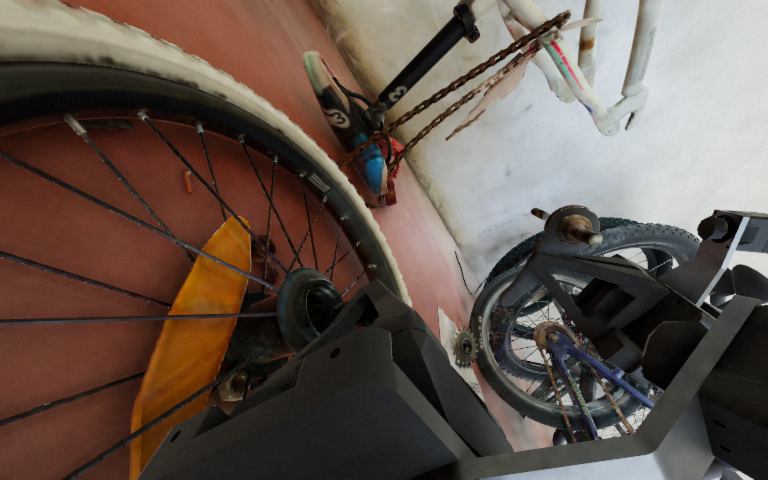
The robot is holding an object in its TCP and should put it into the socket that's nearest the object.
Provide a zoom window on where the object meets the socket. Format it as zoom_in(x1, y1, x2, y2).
zoom_in(220, 250, 380, 410)
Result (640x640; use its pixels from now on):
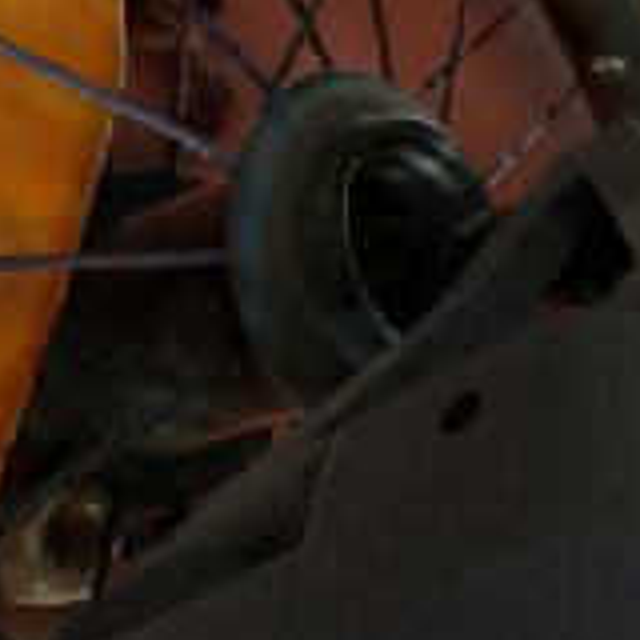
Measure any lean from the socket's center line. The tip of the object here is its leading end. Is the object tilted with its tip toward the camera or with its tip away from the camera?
It's tilted 9° with its tip away from the camera.
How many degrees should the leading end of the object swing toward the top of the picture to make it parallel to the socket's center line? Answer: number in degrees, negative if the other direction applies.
-3
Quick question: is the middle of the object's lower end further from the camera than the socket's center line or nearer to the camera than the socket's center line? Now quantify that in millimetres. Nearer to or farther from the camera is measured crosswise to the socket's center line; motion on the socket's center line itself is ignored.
Further, 4.2 mm
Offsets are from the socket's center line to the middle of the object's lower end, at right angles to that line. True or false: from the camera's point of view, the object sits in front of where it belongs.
False
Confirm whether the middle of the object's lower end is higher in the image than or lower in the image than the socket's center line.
Lower
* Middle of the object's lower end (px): (486, 293)
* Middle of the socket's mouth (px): (430, 232)
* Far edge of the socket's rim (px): (492, 214)
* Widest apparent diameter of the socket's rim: 229 px
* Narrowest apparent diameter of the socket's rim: 142 px
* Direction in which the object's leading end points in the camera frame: [-0.79, 0.34, 0.52]
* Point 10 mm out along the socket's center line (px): (482, 213)
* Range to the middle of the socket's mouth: 17.0 cm
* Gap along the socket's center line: 3.8 mm
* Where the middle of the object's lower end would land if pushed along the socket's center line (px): (467, 300)
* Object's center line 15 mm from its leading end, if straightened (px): (567, 267)
